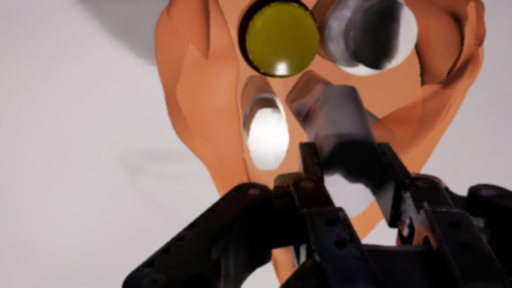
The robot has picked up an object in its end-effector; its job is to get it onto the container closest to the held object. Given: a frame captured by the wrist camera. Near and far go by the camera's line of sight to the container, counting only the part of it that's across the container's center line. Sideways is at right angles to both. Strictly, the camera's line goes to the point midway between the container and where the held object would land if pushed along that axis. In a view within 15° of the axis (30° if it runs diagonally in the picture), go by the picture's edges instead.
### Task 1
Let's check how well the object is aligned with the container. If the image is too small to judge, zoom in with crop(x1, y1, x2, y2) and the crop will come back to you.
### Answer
crop(190, 0, 470, 280)
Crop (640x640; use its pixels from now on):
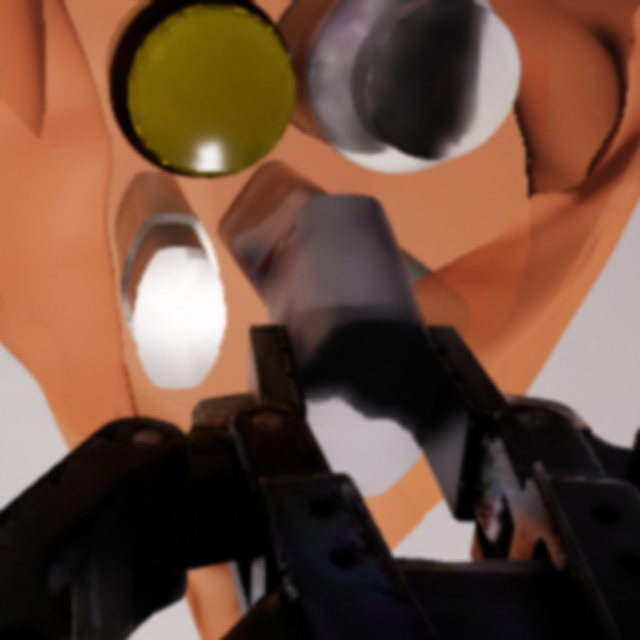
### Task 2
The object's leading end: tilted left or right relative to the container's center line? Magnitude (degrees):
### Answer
Right, 13°
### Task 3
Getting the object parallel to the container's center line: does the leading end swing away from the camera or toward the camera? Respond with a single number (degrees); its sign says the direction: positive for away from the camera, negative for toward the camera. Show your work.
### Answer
If it were straight, the object would be seen about 23° from end-on
It's seen about 35° from end-on
Its tail end leans 35 - 23 = 12° away from the camera, so its leading end points toward the camera
=> 12
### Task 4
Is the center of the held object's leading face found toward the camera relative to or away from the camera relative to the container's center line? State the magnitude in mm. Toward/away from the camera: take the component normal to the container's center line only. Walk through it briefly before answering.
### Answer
Leading end at [331, 283], container at [179, 320]
Gap along the axis ≈ 30.6 mm
Pushed straight on, it lands at [301, 248]
Its miss has a component of 9.0 px toward the camera
Scale that way ≈ 3.52 px/mm
Offset = 9.0 / 3.52 = 2.6 mm
=> Toward, 2.6 mm
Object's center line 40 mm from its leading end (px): [358, 400]
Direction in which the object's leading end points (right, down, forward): [0.04, -0.61, 0.80]
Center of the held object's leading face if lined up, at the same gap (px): [191, 365]
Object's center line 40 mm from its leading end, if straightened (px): [386, 348]
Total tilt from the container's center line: 17°
